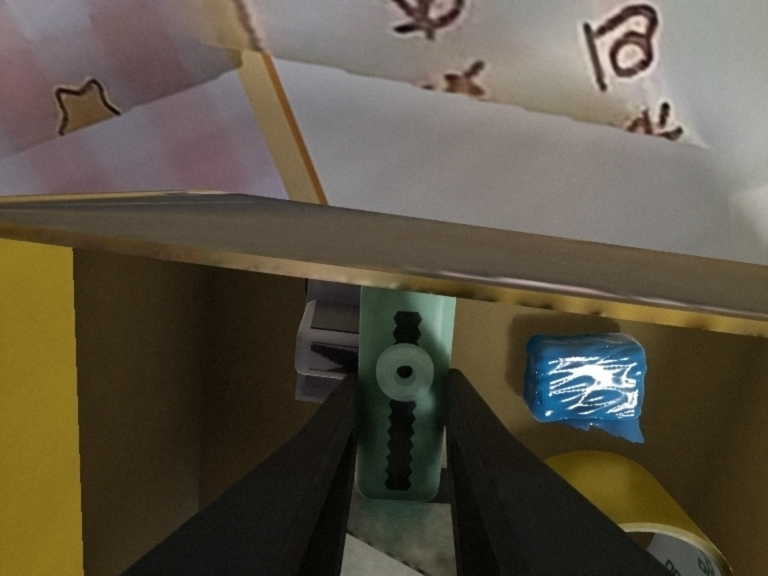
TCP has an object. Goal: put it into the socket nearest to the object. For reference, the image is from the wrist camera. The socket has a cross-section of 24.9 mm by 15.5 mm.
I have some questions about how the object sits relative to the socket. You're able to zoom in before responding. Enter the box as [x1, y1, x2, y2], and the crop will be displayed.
[180, 186, 570, 576]
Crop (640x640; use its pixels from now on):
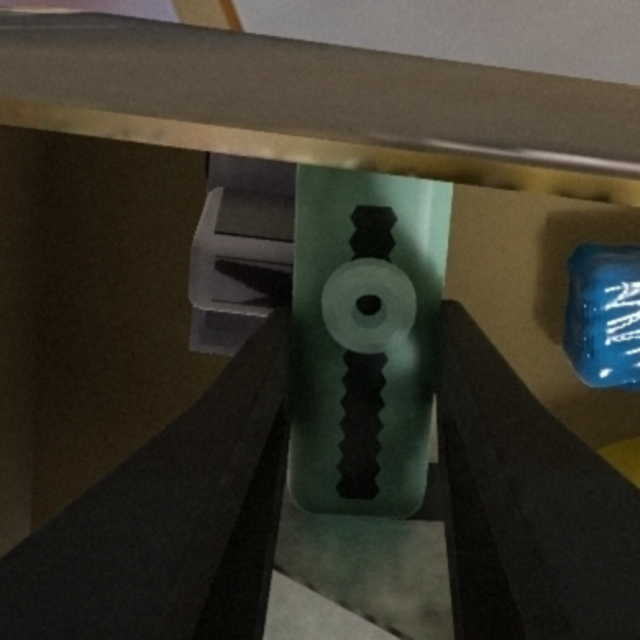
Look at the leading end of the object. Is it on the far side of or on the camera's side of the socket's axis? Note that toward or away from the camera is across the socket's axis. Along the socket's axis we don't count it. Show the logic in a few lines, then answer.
Leading end at (354, 499), socket at (416, 489)
Gap along the axis ≈ 0.6 mm
Pushed straight in, it lands at (354, 502)
Its miss has a component of 20.0 px towards the camera
Scale that way ≈ 3.87 px/mm
Offset = 20.0 / 3.87 = 5.2 mm
Answer: Camera's side
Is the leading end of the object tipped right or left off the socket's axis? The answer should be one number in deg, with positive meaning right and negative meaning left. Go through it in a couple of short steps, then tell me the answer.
Leading end at (354, 499)
50 mm back along its center line: (371, 230)
If it were straight, that would be at (368, 236)
The difference has a component of 1.3 px right
At about 6.12 px/mm, that's 1.3 / 6.12 = 0.2 mm
Its rear end leans asin(0.2 / 50) = 0° that way
Answer: 0
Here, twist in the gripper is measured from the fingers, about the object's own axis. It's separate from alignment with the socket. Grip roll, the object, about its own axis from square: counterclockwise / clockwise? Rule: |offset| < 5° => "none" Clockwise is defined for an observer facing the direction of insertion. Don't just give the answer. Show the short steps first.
Across its leading end, its midline runs from (296, 496) to (413, 503)
Square in the fingers, that would run from (296, 494) to (413, 504)
So it's rolled about 2° counterclockwise
Answer: none
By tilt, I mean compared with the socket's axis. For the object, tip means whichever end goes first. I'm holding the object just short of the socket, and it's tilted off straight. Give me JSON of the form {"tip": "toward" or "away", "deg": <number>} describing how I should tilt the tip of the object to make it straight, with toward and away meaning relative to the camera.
{"tip": "away", "deg": 4}
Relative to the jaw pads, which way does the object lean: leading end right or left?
Left
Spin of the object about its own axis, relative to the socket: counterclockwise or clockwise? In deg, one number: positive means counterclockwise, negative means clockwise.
0
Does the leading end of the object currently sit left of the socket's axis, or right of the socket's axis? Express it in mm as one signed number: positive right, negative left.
-11.1
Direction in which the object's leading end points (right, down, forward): [-0.05, 0.98, 0.19]
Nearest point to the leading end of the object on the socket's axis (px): (416, 486)
